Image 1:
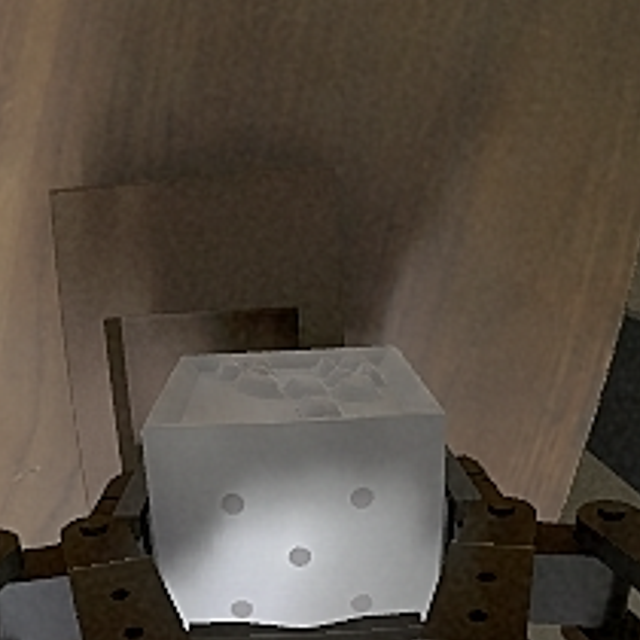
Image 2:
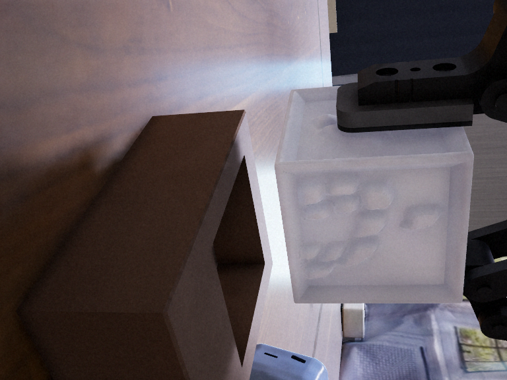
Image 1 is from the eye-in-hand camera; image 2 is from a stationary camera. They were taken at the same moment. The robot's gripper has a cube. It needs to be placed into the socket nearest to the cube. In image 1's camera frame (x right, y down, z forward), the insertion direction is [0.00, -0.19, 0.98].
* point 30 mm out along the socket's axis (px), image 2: [326, 256]
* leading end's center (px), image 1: [293, 451]
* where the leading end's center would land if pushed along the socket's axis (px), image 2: [236, 194]
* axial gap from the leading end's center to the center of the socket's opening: 20 mm
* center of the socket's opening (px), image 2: [243, 257]
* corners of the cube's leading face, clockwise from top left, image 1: [180, 355], [396, 345], [395, 536], [198, 545]
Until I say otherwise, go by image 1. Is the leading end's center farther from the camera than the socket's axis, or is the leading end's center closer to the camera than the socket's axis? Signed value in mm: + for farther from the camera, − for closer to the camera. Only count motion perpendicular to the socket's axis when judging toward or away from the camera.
3
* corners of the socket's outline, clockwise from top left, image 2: [244, 154], [265, 263], [241, 368], [211, 247]
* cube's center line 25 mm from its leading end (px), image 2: [366, 189]
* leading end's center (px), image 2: [292, 192]
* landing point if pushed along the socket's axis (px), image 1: [290, 427]
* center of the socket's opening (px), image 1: [208, 408]
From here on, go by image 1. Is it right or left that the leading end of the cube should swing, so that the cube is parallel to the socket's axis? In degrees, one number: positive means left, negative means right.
0
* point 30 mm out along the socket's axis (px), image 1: [197, 444]
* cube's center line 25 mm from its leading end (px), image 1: [295, 494]
